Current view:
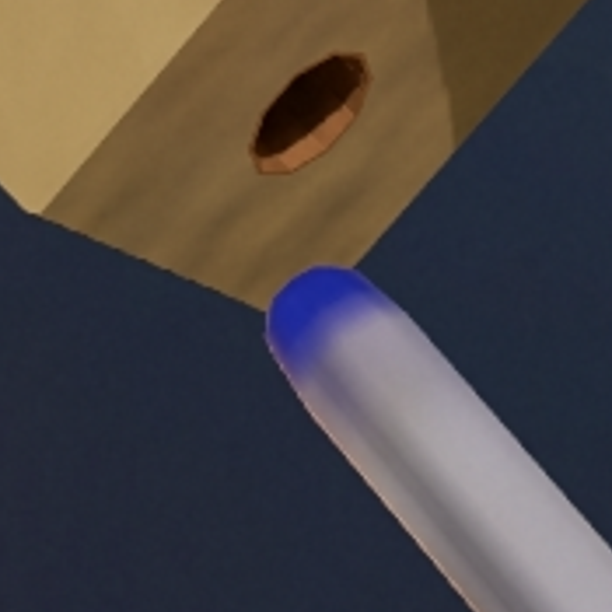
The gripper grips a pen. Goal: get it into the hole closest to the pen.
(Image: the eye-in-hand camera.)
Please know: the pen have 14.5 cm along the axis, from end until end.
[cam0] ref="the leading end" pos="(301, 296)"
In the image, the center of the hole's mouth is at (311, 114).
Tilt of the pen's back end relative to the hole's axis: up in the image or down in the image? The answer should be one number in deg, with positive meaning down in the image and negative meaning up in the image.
4

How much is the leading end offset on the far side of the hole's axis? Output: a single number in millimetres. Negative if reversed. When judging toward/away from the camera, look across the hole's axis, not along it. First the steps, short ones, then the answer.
Leading end at (301, 296), hole at (311, 114)
Gap along the axis ≈ 9.0 mm
Pushed straight in, it lands at (213, 207)
Its miss has a component of 3.8 px toward the camera
Scale that way ≈ 7.48 px/mm
Offset = 3.8 / 7.48 = 0.5 mm
Final answer: -0.5
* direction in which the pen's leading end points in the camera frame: [-0.63, -0.73, 0.27]
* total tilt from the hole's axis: 4 degrees
